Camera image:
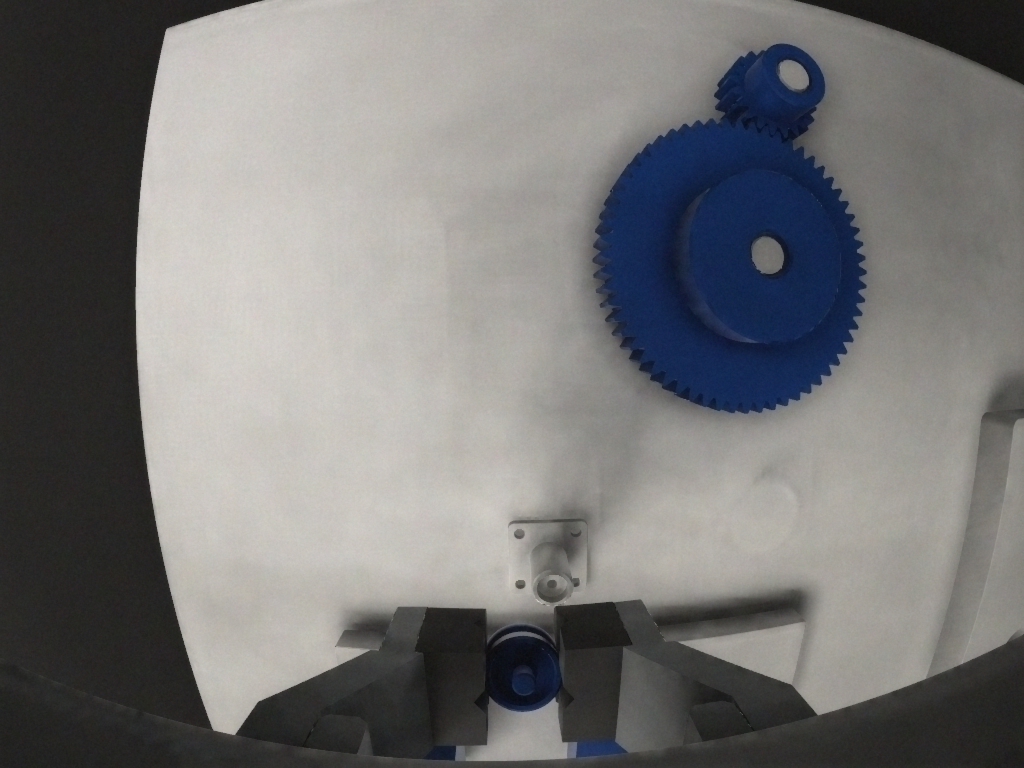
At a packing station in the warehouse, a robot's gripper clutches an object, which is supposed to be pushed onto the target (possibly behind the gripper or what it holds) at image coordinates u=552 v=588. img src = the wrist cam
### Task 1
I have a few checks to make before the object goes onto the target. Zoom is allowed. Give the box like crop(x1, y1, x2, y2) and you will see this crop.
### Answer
crop(440, 498, 710, 768)
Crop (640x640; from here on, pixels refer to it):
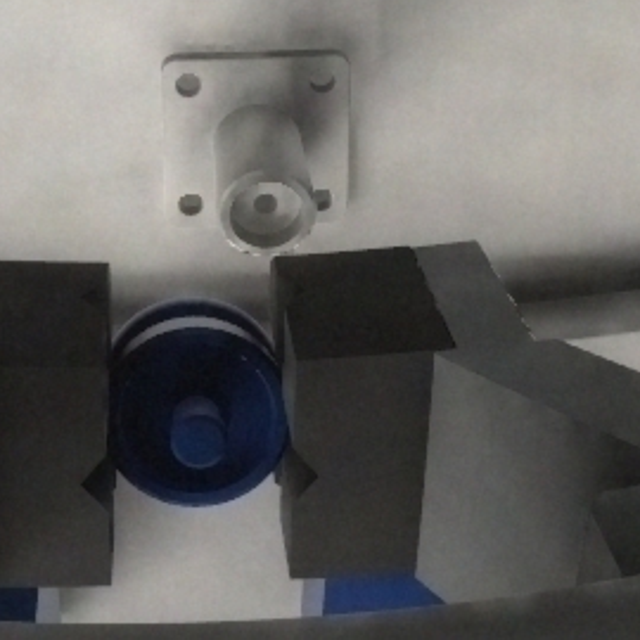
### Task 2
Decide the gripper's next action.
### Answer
Swing the object's rear end 2.5 degrees left and 24.5 degrees to the far side, pivoting on its leading end. Move the object 7.1 mm right and 7.7 mm to the near side. Then slide it straight on.
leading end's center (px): x=191, y=381
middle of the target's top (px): x=267, y=215
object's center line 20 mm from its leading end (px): x=199, y=436
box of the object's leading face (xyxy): [101, 295, 281, 465]
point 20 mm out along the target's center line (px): x=287, y=345
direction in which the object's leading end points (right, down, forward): [-0.01, 0.33, 0.94]
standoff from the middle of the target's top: 12.3 mm
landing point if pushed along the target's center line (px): x=189, y=300
